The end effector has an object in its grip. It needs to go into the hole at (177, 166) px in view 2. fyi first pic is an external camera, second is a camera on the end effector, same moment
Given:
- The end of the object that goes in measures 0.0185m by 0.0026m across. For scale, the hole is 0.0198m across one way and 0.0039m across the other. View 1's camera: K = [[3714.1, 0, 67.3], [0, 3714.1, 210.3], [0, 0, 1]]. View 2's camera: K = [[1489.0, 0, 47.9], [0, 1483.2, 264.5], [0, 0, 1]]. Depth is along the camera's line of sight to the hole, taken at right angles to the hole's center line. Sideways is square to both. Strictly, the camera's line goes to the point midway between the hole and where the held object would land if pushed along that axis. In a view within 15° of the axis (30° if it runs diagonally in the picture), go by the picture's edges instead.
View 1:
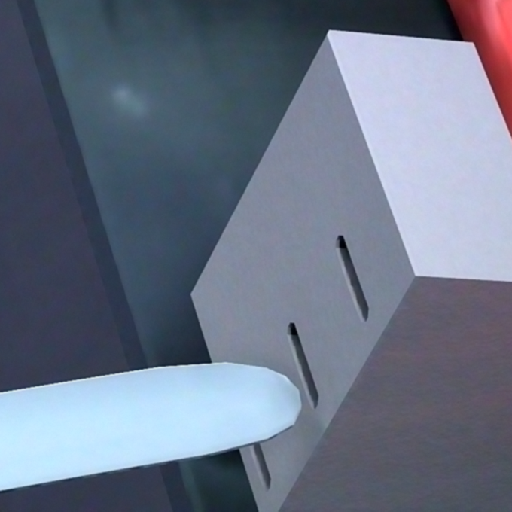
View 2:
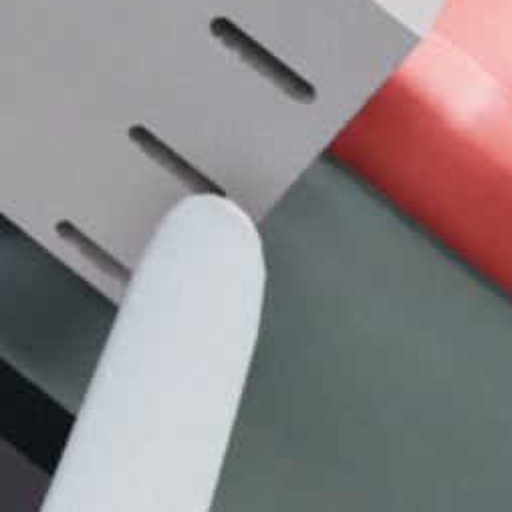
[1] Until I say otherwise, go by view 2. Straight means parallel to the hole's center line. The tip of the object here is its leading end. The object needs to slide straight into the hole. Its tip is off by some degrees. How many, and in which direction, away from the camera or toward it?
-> 5 degrees, toward the camera.
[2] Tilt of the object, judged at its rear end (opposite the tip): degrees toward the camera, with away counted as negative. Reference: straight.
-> -5°
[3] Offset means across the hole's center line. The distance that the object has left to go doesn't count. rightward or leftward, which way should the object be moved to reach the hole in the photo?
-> leftward
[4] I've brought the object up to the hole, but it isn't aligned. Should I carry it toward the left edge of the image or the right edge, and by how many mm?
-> The left edge, 10.2 mm
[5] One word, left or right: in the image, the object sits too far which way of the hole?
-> right
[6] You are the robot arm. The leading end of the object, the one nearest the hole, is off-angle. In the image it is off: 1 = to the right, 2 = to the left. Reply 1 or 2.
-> 2
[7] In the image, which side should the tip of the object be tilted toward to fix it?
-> Right
